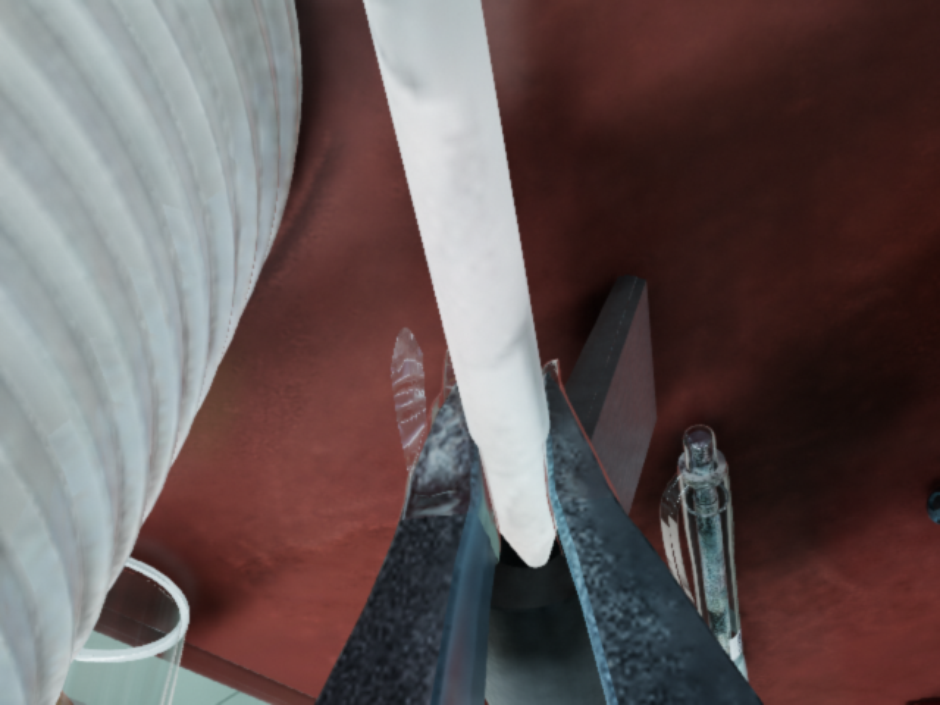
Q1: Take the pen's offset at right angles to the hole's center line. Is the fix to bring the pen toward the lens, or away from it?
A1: Away from the lens, 6 mm.
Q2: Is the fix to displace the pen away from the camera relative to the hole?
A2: Yes
